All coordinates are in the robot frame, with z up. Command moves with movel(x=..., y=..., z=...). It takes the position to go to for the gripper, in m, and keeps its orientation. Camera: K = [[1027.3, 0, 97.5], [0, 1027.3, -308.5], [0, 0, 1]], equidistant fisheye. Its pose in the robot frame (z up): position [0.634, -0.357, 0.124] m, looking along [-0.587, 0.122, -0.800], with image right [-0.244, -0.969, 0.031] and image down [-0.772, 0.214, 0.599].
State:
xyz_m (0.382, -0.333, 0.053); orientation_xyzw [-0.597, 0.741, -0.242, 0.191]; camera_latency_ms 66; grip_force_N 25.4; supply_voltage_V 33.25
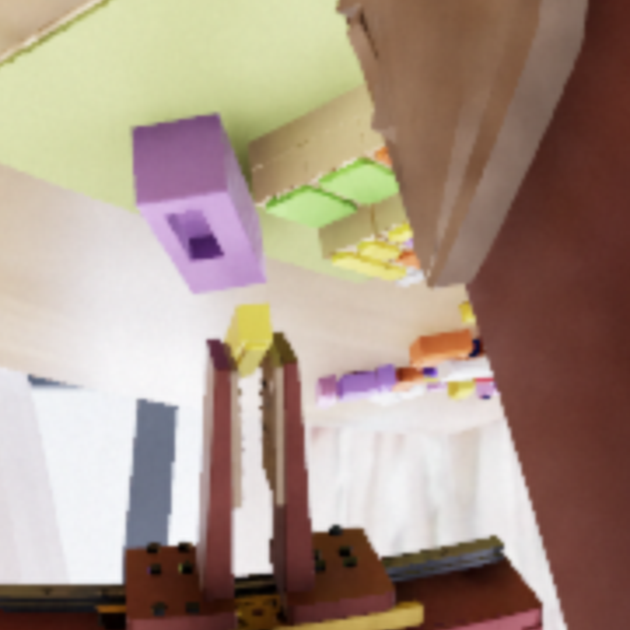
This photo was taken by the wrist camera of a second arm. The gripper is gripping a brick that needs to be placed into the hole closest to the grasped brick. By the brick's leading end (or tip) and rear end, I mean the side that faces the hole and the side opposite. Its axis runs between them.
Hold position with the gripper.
movel(x=0.382, y=-0.333, z=0.053)
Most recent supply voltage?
33.25 V
